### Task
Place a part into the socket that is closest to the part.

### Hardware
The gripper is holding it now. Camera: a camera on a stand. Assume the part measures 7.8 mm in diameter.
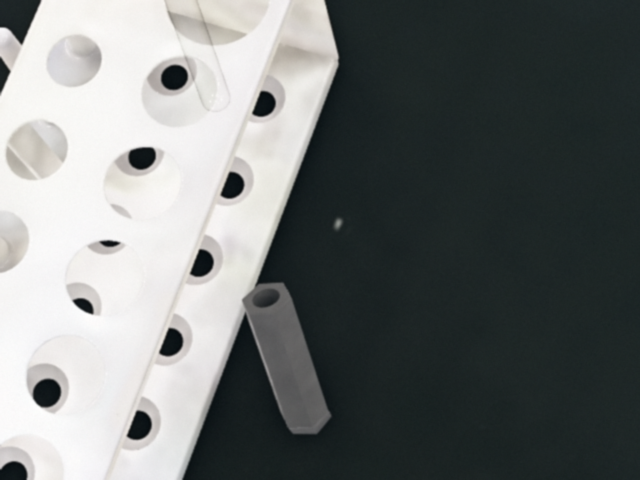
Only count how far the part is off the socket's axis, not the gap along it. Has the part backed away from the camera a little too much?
No
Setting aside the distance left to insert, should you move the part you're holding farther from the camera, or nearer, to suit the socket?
Farther
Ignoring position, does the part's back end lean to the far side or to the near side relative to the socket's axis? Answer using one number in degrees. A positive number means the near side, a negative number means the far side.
6
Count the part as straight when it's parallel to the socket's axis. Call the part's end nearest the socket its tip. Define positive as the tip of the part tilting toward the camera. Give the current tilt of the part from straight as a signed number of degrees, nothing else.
-6
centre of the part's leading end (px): (218, 107)
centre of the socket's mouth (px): (266, 298)
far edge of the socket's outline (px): (263, 289)
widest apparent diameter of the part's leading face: 26 px
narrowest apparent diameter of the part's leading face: 16 px
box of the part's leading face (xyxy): [206, 98, 231, 115]
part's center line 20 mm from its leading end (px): (197, 47)
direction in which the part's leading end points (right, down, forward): [0.23, 0.70, 0.67]
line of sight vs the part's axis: 54 degrees
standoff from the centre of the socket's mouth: 0.0705 m
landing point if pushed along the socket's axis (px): (284, 305)
